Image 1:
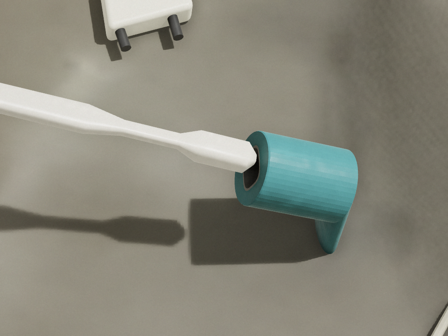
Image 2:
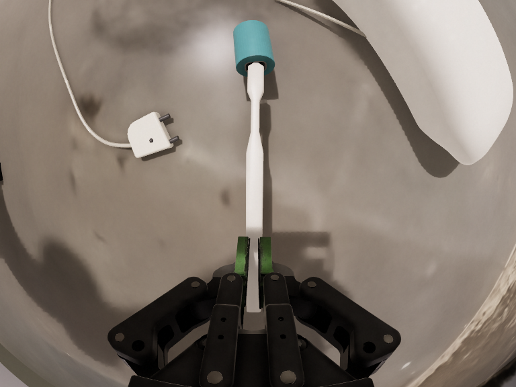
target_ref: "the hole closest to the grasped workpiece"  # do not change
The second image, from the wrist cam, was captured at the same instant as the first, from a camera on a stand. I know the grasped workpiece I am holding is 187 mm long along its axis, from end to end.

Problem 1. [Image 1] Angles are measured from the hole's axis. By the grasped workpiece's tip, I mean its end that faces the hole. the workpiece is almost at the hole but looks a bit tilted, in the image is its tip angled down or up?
its tip is angled down.
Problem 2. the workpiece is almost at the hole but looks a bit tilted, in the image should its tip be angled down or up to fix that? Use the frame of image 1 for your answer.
its tip should be angled up.
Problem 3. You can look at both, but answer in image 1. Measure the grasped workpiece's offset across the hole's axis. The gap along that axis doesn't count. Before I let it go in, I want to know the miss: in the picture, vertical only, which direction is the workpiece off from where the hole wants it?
Up
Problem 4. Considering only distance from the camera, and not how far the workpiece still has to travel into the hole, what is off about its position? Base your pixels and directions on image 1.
It is too close to the camera
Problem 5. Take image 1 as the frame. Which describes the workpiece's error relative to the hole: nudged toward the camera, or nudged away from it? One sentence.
It's nudged toward the camera.
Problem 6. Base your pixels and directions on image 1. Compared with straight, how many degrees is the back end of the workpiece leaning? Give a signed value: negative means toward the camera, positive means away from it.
+9°
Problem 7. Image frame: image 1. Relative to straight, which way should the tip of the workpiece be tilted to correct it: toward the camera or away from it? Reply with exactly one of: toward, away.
away
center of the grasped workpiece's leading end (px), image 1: [254, 159]
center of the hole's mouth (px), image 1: [251, 168]
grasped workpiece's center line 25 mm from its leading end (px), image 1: [195, 145]
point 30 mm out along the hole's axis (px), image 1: [183, 154]
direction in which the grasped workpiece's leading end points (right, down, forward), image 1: [0.94, 0.23, 0.24]
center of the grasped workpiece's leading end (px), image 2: [256, 63]
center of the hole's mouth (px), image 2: [255, 67]
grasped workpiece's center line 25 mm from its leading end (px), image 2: [255, 92]
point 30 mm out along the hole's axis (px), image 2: [259, 98]
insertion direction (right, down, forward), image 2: [-0.11, -0.99, 0.08]
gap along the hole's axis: 2.0 mm
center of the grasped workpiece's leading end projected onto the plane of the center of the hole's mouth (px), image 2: [255, 61]
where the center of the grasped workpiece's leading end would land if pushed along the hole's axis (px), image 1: [259, 160]
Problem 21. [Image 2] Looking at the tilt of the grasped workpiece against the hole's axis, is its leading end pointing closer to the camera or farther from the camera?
closer
